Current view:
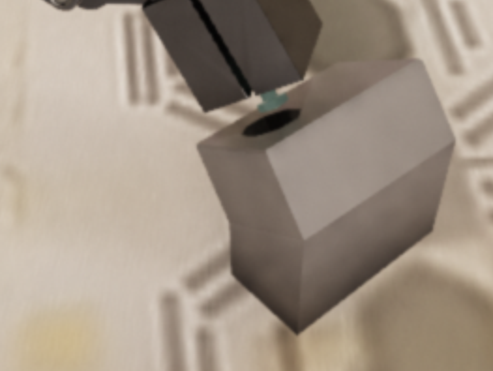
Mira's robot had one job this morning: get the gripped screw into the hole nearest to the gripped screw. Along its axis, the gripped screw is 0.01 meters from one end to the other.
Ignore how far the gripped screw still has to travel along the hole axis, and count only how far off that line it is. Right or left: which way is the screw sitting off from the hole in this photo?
right

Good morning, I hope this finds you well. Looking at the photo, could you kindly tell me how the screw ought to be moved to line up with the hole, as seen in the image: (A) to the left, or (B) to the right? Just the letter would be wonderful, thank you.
A

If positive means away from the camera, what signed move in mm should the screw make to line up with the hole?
-3 mm

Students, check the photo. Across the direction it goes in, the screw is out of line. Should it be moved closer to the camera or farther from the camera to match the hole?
Closer

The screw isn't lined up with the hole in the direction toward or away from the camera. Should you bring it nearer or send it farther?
Nearer

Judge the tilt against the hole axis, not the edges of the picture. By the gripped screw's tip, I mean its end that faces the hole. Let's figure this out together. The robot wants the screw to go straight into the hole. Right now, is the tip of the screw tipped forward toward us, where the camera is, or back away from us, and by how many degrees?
Forward toward us, 8 degrees.
